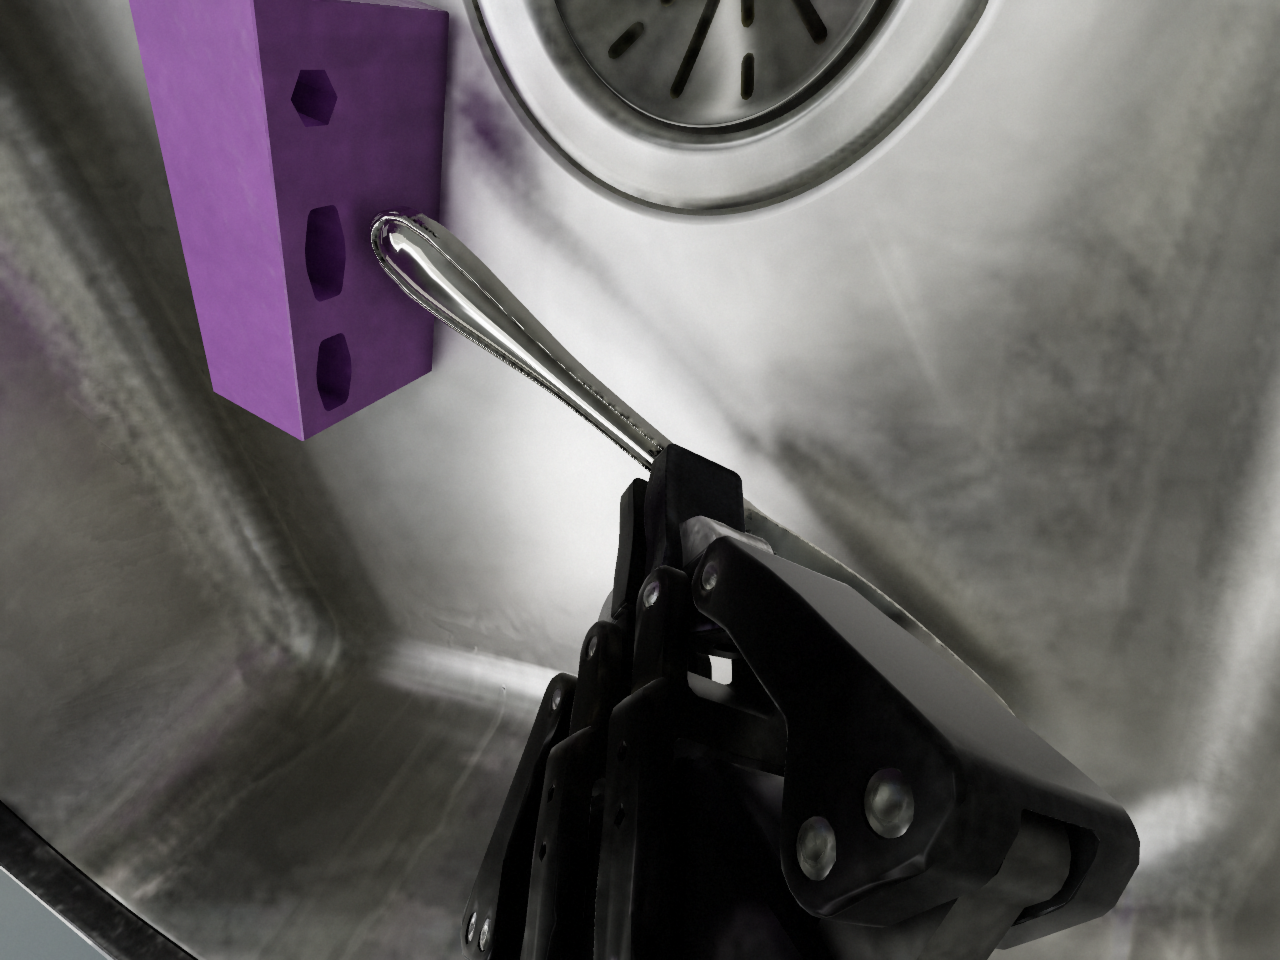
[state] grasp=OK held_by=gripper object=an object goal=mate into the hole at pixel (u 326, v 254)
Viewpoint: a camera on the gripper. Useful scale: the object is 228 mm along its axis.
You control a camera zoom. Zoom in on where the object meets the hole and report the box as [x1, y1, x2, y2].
[140, 0, 600, 460]
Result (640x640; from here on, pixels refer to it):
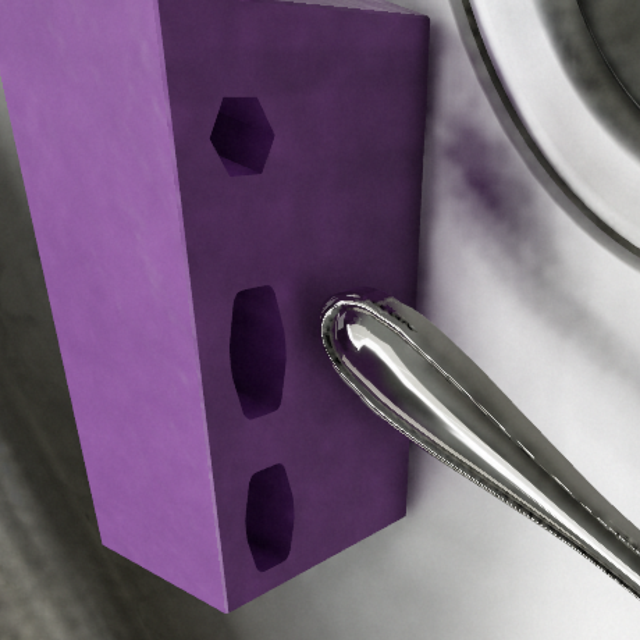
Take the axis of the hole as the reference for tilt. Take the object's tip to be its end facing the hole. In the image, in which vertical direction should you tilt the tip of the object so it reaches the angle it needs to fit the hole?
Down
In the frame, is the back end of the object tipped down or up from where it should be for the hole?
down
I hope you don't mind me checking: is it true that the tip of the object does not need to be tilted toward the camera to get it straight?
Yes
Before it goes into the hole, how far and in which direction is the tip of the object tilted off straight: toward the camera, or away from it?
13° toward the camera
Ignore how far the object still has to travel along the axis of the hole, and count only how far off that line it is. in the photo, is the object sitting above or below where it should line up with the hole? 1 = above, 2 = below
1
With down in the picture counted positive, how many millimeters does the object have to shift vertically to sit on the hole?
12.4 mm
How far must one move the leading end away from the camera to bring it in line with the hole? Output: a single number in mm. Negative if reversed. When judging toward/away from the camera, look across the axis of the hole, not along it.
-7.9
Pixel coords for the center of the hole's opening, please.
(258, 354)
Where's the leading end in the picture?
(328, 308)
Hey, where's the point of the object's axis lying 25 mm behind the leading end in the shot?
(440, 400)
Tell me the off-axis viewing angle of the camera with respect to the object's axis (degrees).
64
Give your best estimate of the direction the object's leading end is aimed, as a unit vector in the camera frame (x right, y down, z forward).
[-0.77, -0.63, -0.07]
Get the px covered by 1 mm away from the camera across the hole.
4.5
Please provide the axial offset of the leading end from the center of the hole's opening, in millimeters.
3.0
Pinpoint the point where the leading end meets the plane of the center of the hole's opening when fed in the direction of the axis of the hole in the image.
(315, 301)
